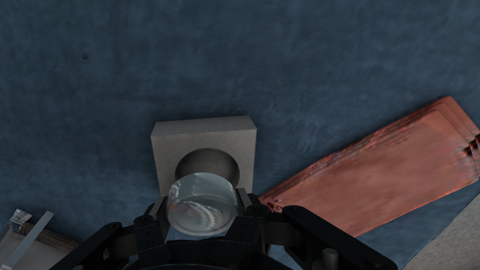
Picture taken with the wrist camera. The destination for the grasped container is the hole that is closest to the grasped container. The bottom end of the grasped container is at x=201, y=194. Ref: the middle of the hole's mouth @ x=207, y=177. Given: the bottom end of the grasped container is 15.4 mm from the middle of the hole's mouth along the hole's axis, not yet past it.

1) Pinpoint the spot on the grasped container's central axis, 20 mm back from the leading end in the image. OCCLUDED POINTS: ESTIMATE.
x=202, y=215

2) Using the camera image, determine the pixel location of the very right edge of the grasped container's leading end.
x=233, y=192

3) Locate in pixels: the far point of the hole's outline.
x=208, y=202

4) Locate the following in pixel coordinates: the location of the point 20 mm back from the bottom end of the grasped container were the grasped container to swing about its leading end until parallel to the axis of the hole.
x=201, y=211

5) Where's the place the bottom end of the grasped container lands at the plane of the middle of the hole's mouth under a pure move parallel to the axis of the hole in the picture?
x=200, y=183

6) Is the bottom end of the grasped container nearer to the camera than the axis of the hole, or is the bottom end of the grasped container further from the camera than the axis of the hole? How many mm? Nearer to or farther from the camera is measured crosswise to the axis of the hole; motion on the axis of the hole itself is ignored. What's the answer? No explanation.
Further, 5.8 mm

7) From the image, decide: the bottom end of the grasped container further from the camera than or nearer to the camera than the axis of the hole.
Further

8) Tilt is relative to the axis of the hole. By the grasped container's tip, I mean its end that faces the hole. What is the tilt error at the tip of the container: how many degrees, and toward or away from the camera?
12° toward the camera
